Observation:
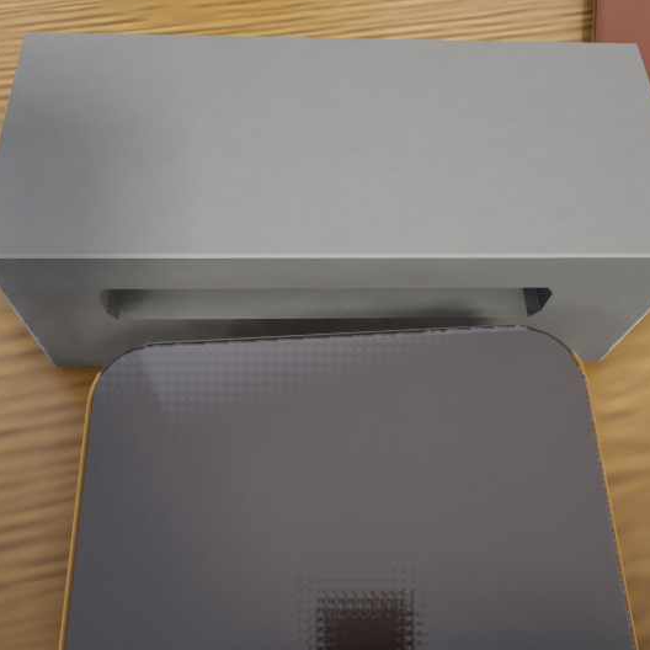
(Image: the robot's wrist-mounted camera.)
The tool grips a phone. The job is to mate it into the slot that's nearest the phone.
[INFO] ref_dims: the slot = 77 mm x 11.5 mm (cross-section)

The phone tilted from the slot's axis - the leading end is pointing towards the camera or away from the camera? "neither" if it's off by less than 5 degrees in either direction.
neither

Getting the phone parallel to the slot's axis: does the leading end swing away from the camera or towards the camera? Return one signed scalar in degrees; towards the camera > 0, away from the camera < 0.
-4

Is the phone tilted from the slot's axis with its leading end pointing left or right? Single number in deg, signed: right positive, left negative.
0

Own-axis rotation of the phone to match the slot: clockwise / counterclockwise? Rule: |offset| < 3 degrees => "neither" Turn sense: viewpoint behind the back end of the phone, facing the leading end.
Clockwise

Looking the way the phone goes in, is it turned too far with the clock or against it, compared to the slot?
Against it

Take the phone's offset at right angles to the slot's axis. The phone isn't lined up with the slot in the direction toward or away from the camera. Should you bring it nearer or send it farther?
Farther

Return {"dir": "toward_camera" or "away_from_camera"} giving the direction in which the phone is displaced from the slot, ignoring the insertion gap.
{"dir": "toward_camera"}
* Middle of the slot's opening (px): (328, 303)
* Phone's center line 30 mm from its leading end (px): (339, 543)
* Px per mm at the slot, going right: 5.8
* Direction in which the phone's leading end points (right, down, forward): [-0.03, -0.90, 0.42]
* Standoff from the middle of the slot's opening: 10.5 mm
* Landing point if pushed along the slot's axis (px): (330, 280)
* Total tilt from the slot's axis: 4 degrees
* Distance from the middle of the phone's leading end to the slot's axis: 8.4 mm
